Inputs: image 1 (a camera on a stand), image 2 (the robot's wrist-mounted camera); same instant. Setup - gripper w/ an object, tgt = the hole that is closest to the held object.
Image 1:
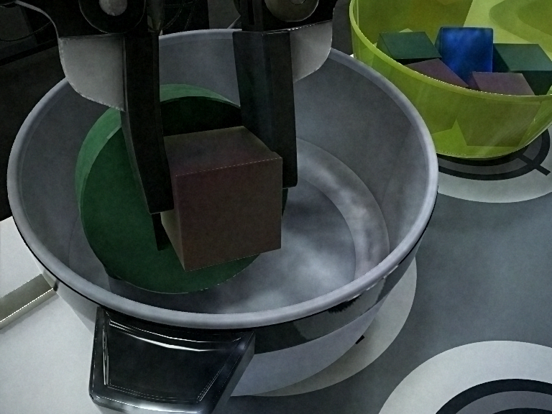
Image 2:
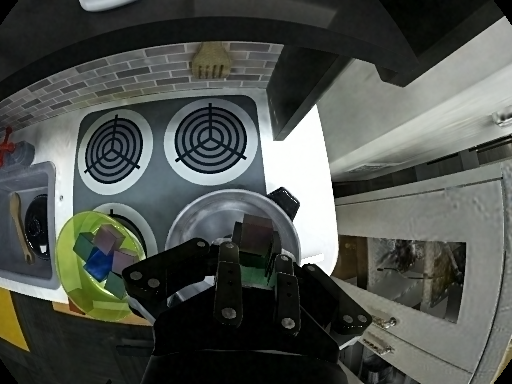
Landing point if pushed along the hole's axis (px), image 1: x=194, y=166
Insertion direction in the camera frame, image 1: [-0.42, -0.38, 0.82]
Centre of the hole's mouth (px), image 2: x=251, y=248
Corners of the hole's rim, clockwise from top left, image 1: x=144, y=171, x=231, y=154, x=237, y=231, x=157, y=251
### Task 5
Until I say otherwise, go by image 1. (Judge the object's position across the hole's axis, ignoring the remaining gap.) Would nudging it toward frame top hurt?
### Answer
Yes
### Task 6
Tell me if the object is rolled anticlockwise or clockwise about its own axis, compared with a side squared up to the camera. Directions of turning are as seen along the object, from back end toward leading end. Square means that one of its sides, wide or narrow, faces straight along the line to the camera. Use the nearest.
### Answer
Clockwise
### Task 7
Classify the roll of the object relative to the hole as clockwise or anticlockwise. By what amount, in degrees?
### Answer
1 degree clockwise
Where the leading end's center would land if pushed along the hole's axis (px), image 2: x=250, y=254
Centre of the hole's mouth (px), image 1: x=194, y=203
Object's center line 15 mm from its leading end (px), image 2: x=255, y=231
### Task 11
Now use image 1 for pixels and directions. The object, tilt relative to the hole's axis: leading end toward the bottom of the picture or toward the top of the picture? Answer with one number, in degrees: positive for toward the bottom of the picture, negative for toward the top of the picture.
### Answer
-3
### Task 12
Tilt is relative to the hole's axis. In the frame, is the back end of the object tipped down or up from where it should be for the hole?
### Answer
down
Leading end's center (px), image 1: x=202, y=174
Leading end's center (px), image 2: x=251, y=247
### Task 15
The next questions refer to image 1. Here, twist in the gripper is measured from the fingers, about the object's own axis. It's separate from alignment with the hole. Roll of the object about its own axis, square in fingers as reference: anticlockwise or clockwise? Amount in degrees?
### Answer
1 degree clockwise
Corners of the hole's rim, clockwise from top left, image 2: x=239, y=239, x=264, y=244, x=265, y=257, x=237, y=252
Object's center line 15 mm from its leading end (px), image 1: x=219, y=197
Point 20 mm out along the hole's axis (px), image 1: x=215, y=231
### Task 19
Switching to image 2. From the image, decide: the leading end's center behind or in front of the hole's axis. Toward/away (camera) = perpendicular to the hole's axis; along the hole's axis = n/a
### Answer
In front
